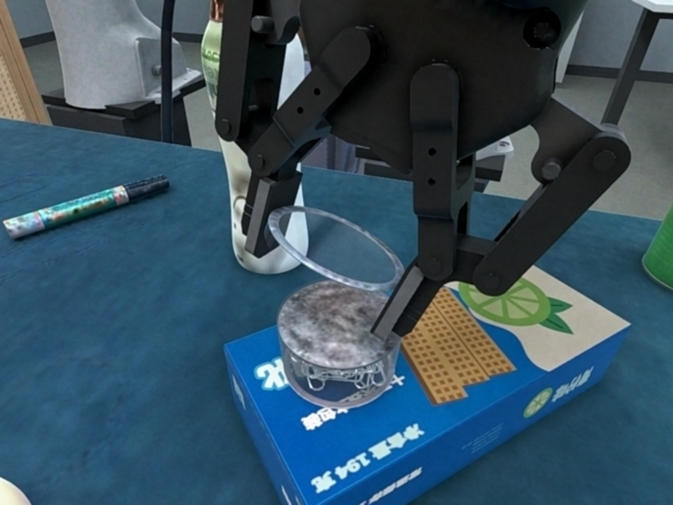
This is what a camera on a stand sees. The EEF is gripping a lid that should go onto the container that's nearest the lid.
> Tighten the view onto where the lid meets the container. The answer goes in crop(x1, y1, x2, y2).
crop(200, 160, 470, 430)
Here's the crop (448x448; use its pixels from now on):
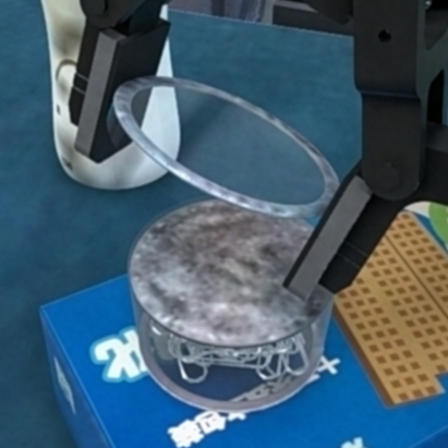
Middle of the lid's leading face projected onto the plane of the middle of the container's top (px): (219, 261)

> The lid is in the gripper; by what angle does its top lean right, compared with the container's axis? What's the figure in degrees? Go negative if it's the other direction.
22.9

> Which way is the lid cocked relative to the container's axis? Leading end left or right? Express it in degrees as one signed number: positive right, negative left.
-22.9
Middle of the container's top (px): (233, 264)
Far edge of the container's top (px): (234, 196)

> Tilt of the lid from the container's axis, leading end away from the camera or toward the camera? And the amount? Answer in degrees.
Toward, 10.4°

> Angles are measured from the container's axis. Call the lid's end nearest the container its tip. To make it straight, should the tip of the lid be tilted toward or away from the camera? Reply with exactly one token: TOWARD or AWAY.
AWAY
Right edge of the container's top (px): (339, 266)
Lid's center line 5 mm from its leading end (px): (229, 142)
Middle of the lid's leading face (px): (221, 159)
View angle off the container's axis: 45.4°
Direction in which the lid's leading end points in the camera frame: [-0.41, 0.82, 0.40]

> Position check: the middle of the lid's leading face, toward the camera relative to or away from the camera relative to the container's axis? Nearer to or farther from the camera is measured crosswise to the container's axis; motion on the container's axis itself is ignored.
Away

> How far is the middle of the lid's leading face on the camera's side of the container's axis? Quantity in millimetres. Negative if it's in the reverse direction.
-0.8
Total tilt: 25.1°
